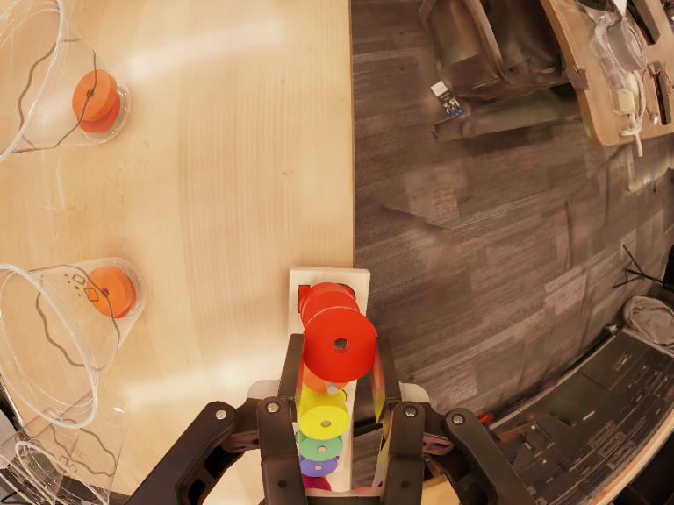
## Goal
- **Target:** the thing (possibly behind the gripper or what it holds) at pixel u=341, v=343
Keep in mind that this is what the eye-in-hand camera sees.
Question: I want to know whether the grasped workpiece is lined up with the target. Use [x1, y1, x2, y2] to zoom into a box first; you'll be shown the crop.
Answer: [270, 270, 380, 380]
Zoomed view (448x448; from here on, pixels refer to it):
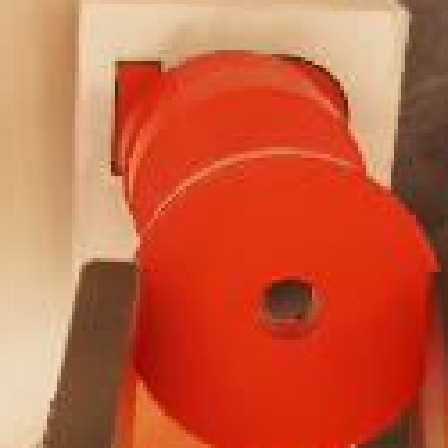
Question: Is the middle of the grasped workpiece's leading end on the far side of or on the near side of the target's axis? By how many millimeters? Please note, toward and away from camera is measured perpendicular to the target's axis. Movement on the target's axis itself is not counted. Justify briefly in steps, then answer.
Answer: Leading end at (280, 296), target at (288, 298)
Gap along the axis ≈ 8.4 mm
Pushed straight on, it lands at (270, 264)
Its miss has a component of 37.7 px to the near side
Scale that way ≈ 6.61 px/mm
Offset = 37.7 / 6.61 = 5.7 mm
=> near side, 5.7 mm
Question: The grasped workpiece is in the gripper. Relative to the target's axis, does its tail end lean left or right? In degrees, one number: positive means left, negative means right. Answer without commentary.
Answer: 1
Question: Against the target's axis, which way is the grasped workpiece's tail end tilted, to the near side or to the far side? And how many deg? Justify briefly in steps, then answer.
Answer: Leading end at (280, 296)
10 mm back along its center line: (284, 313)
If it were straight, that would be at (294, 338)
The difference has a component of 23.7 px to the near side
At about 7.28 px/mm, that's 23.7 / 7.28 = 3.3 mm
Its tail end leans asin(3.3 / 10) = 19° that way, so its leading end points to the far side
=> near side, 19 deg
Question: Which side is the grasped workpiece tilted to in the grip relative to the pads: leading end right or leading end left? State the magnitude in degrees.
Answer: 0 deg
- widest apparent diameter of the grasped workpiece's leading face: 301 px
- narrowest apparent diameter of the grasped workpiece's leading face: 288 px
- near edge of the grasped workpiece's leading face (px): (235, 154)
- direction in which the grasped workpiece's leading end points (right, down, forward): [-0.04, 0.10, 0.99]
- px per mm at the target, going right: 7.7
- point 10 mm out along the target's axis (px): (302, 337)
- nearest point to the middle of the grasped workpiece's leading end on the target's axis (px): (299, 331)
